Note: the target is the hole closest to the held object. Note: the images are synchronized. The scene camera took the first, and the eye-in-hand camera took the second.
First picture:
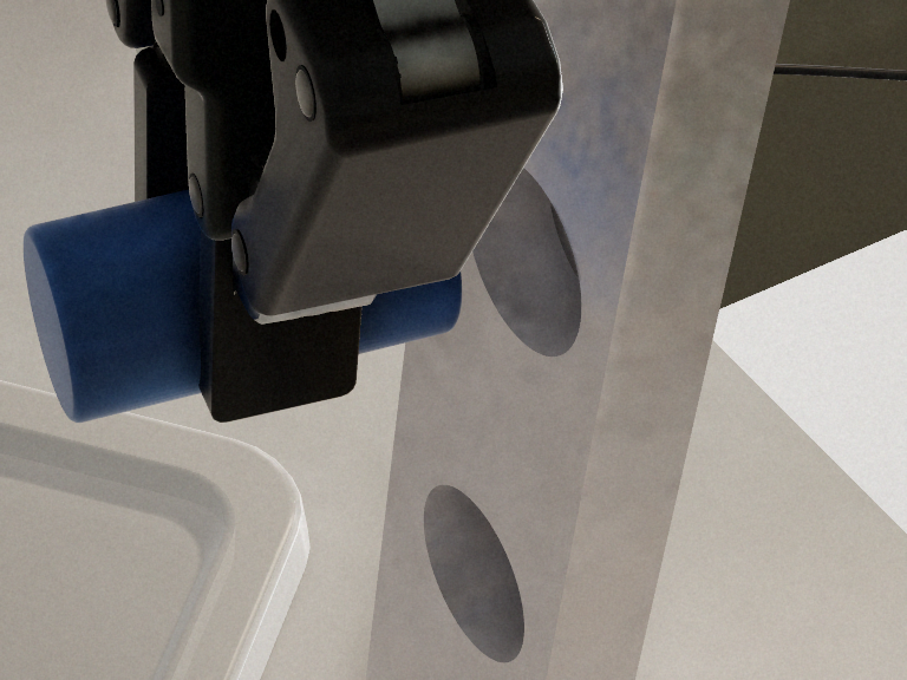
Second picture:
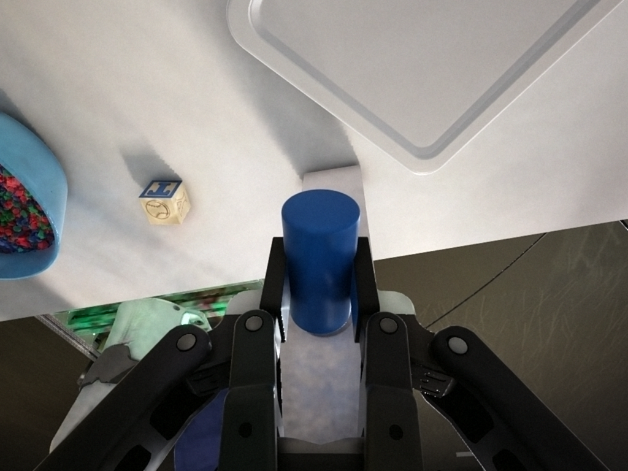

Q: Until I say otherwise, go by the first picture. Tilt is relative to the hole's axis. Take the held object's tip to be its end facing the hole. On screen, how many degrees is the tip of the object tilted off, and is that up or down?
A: 6°, down
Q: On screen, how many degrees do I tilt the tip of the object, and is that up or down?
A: 6°, up
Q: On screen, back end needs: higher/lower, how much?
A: Lower, 6°
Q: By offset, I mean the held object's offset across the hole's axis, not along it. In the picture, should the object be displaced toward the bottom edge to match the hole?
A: Yes
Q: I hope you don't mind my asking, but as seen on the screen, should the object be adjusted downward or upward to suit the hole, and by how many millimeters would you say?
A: Downward, 8 mm
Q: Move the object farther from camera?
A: Yes
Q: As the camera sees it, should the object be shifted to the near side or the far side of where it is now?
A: the far side
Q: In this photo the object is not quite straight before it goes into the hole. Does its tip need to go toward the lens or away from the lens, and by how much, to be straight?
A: Away from the lens, 10°
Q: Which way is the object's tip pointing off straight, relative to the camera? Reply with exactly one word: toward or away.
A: toward
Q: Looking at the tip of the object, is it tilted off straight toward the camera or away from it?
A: Toward
